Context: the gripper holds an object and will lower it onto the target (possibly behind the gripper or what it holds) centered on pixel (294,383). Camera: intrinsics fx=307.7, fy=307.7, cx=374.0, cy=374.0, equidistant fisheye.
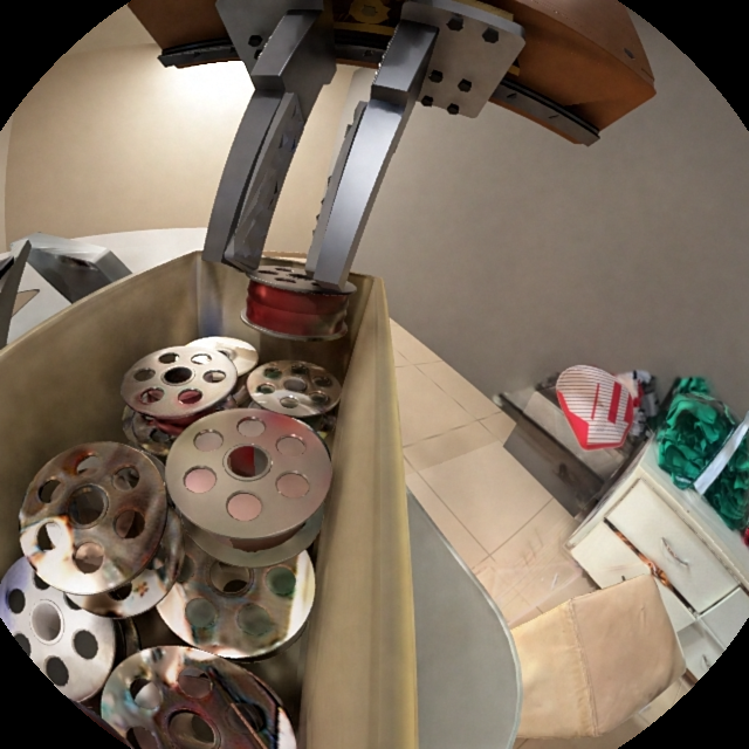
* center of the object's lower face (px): [293, 321]
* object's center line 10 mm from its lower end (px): [300, 281]
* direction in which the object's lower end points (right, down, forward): [-0.24, 0.88, 0.42]
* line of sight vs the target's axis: 55°
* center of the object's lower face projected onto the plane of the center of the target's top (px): [287, 381]
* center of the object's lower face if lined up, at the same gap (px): [301, 323]
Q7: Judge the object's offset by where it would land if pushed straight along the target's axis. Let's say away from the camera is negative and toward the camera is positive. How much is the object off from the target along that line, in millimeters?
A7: -1.0 mm
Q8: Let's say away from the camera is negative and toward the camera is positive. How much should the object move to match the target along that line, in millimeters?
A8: +1.0 mm
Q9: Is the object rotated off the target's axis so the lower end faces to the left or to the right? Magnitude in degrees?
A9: 2° left
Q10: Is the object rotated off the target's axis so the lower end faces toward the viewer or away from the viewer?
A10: toward
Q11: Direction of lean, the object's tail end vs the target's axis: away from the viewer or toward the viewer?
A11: away
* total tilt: 6°
